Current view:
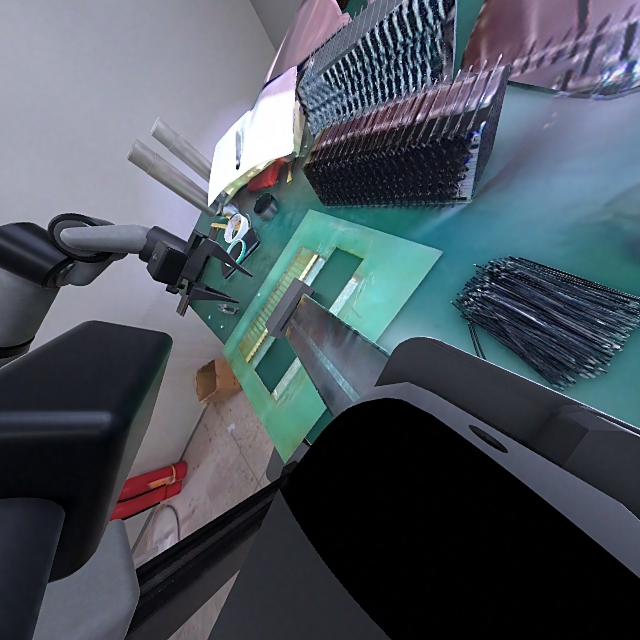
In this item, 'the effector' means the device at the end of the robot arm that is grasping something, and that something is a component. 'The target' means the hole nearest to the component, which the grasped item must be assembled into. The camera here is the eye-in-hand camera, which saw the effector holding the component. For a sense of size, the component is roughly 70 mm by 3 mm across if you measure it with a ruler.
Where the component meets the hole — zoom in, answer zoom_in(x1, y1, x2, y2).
zoom_in(230, 250, 380, 400)
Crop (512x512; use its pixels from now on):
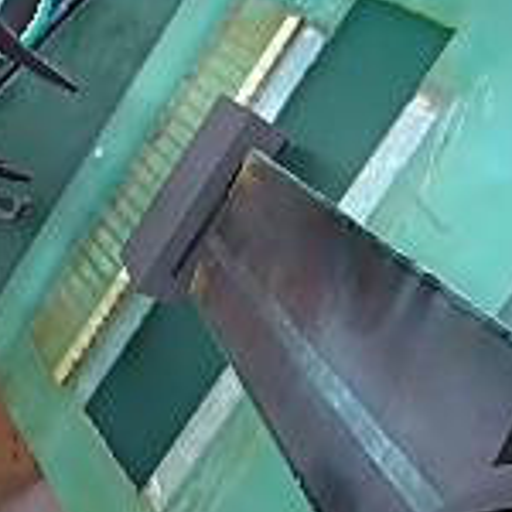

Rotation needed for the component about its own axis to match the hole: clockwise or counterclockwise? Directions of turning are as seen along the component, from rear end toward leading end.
clockwise

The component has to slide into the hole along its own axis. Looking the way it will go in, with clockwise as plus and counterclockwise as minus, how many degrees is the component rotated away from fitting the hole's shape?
-10°

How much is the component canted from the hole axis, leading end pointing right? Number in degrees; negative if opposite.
1

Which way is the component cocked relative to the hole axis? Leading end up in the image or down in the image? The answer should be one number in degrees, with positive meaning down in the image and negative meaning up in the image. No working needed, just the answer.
1

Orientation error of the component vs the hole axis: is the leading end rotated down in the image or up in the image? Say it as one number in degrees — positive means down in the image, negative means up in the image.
1

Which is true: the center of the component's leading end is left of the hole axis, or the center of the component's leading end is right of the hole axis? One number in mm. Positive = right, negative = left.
-0.5
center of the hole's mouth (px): (212,214)
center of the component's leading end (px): (221,221)
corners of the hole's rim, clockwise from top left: (251,147), (258,151), (175,279), (168,276)
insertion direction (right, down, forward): [-0.42, -0.37, 0.83]
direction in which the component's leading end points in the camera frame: [-0.40, -0.35, 0.85]
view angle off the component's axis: 25°
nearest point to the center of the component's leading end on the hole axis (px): (222,225)
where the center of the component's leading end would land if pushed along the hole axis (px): (211,210)
